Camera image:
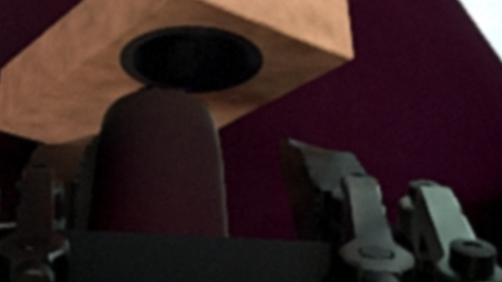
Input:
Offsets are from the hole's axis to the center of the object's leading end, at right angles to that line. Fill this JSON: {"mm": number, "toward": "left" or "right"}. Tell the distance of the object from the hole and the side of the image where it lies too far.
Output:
{"mm": 9, "toward": "left"}
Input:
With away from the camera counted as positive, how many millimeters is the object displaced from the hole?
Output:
6 mm
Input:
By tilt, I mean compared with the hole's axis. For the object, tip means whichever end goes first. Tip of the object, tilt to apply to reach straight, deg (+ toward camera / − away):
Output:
18°
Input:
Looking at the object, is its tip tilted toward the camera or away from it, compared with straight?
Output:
away
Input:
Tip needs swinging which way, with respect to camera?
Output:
Toward the camera.
